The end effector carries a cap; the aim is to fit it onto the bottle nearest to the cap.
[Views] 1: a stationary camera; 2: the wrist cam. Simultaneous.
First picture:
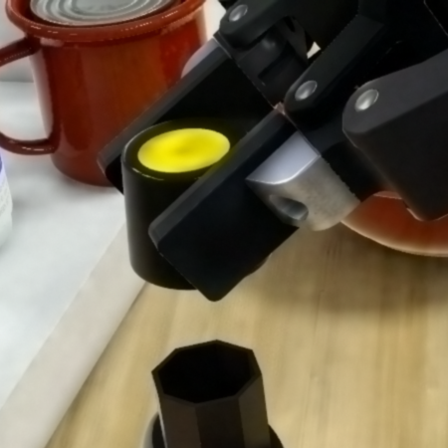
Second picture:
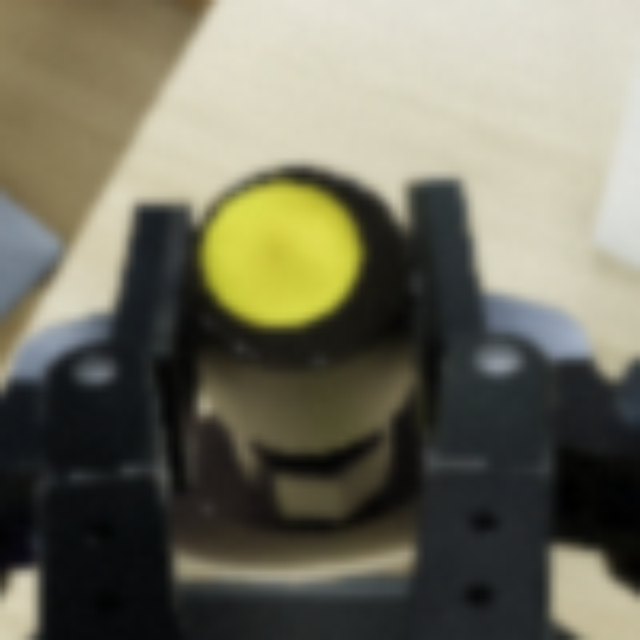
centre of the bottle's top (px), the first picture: [206, 372]
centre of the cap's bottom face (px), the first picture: [201, 251]
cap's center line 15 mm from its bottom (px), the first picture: [193, 192]
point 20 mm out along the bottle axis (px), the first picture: [195, 301]
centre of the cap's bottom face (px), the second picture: [305, 345]
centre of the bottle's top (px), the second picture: [311, 405]
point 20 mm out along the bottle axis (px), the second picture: [305, 357]
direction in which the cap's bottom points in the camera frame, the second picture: [0.03, 0.52, 0.85]
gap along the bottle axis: 3.2 cm
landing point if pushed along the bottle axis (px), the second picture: [315, 424]
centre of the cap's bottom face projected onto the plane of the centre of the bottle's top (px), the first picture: [218, 367]
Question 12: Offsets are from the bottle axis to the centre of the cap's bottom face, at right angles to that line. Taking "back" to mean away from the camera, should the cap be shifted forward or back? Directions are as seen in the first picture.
forward
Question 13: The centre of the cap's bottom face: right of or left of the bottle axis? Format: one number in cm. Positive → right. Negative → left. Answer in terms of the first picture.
0.3
